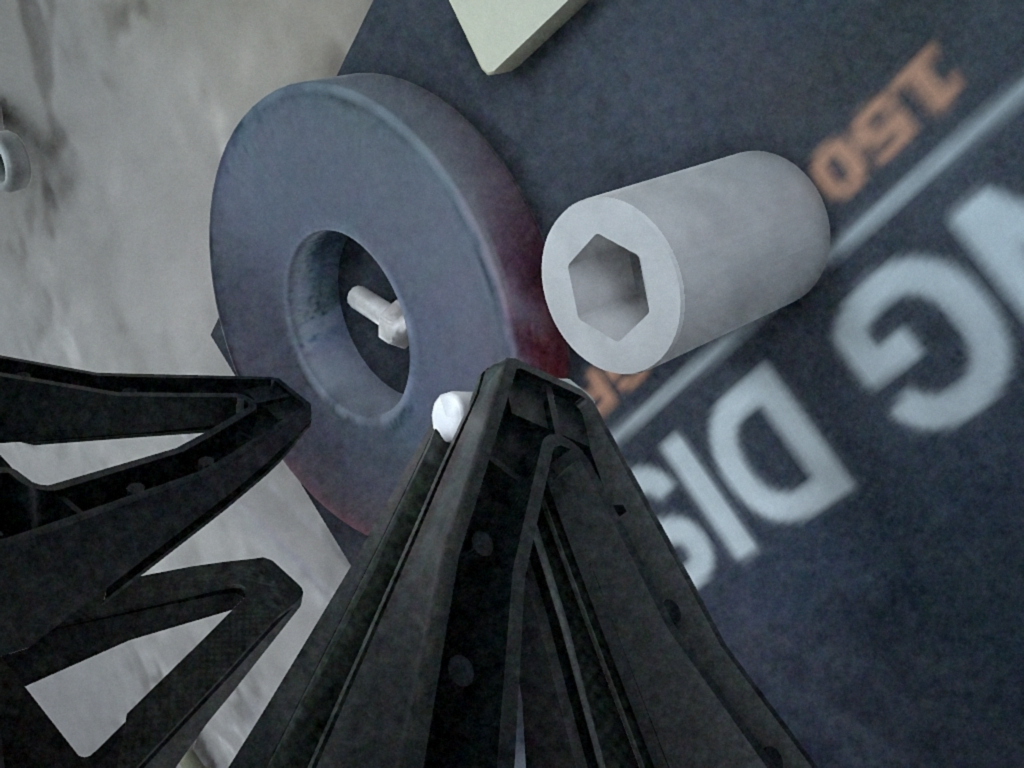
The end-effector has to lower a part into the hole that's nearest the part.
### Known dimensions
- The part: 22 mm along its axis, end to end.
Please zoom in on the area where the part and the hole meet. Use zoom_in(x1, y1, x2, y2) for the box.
zoom_in(290, 190, 840, 740)
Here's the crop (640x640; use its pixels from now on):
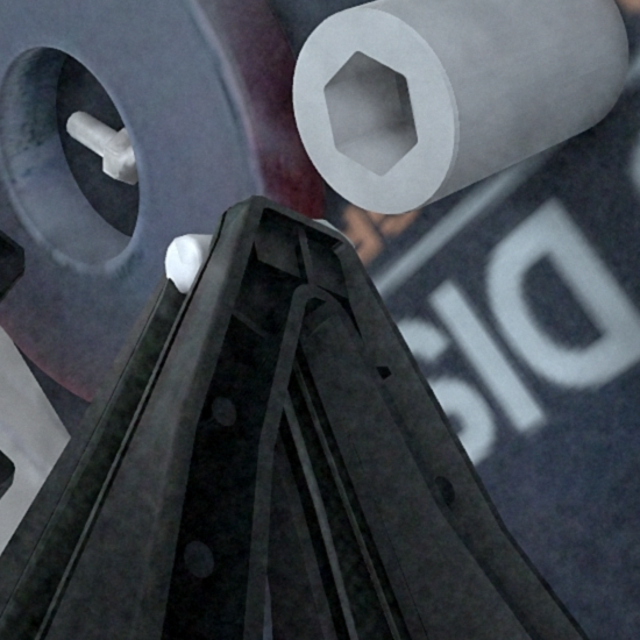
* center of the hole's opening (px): [369, 114]
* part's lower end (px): [330, 264]
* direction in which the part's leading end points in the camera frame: [0.73, 0.01, 0.68]
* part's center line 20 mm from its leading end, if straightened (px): [200, 326]
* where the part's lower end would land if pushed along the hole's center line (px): [391, 235]
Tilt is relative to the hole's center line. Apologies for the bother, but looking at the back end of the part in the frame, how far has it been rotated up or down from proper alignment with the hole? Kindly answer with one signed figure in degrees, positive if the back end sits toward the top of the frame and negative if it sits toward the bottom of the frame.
+17.6°
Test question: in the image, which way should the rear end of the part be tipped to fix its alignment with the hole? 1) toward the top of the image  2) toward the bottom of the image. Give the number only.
2
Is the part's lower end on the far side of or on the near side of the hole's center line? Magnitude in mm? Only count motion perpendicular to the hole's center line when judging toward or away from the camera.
far side, 4.4 mm
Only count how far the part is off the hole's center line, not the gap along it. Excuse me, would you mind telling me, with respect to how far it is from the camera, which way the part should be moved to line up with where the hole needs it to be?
Nearer the camera
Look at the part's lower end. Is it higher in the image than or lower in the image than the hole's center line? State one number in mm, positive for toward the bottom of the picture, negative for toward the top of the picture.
13.7
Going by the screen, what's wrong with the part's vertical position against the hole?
It's low
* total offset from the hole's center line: 14.4 mm
